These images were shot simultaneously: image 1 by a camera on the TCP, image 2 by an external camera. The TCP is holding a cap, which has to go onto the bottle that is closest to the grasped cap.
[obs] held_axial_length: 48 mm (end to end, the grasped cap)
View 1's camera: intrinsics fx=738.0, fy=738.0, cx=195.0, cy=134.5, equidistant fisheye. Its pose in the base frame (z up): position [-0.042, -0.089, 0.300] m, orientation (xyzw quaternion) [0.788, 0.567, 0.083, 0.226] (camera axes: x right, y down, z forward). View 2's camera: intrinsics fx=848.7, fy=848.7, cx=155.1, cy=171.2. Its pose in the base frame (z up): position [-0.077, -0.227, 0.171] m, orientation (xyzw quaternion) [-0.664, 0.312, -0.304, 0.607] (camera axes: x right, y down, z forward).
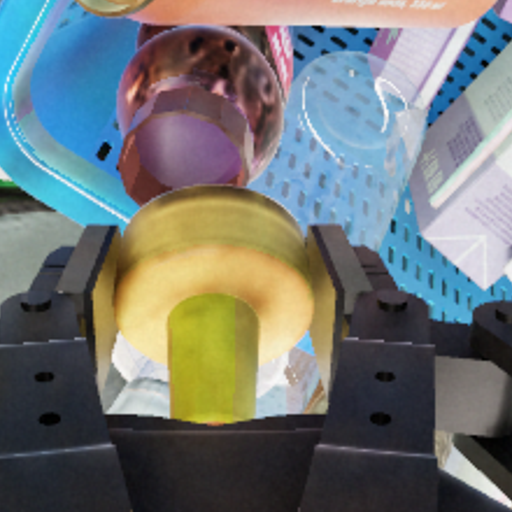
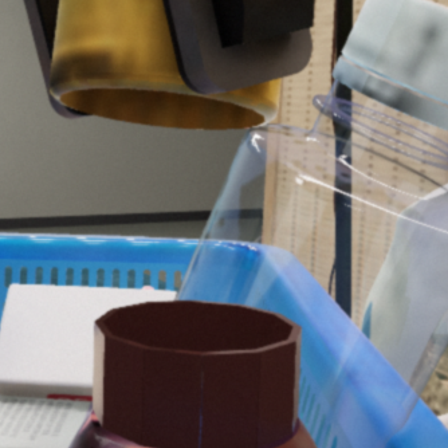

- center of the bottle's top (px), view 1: [182, 170]
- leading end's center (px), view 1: [213, 251]
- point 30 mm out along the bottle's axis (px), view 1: [163, 235]
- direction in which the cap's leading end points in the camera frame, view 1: [0.02, -0.59, 0.81]
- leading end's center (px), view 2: [162, 111]
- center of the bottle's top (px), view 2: [198, 323]
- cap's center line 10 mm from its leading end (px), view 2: [168, 56]
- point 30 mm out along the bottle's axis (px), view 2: [203, 148]
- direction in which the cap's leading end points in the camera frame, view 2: [-0.11, 0.99, -0.10]
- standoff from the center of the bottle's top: 36 mm
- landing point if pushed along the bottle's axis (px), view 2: [157, 309]
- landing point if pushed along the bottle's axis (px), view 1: [227, 170]

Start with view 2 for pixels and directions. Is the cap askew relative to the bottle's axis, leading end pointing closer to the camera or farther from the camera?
closer

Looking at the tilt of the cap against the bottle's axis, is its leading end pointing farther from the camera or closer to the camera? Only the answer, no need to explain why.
closer

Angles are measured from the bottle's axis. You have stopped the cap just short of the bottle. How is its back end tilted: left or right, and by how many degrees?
Right, 4°

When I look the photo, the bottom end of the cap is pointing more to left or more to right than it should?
left

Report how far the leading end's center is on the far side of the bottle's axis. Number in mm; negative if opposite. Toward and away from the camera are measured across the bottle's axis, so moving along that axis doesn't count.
+9

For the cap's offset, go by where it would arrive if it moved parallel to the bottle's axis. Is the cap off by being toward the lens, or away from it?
Away from the lens, 9 mm.

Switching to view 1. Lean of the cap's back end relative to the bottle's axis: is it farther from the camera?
yes

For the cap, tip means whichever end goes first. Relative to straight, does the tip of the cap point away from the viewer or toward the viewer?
toward

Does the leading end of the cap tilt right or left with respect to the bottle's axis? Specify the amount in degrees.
8° left

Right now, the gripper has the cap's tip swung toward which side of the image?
Left
